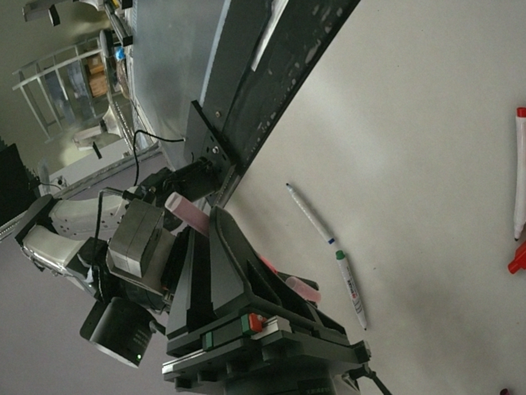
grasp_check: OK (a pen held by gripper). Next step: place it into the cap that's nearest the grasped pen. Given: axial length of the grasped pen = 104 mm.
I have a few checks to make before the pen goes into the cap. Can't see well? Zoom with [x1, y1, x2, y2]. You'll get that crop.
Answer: [230, 220, 330, 320]
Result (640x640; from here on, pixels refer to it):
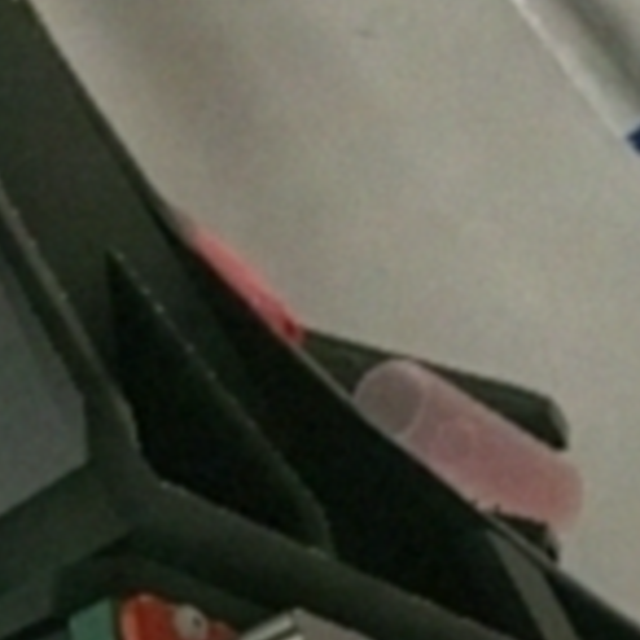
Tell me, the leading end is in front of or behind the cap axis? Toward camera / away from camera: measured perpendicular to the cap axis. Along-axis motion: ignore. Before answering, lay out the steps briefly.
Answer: Leading end at (297, 342), cap at (388, 403)
Gap along the axis ≈ 14.1 mm
Pushed straight in, it lands at (361, 384)
Its miss has a component of 32.9 px away from the viewer
Scale that way ≈ 5.56 px/mm
Offset = 32.9 / 5.56 = 5.9 mm
Final answer: behind
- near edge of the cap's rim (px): (414, 420)
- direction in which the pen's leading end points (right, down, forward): [0.64, 0.58, 0.51]
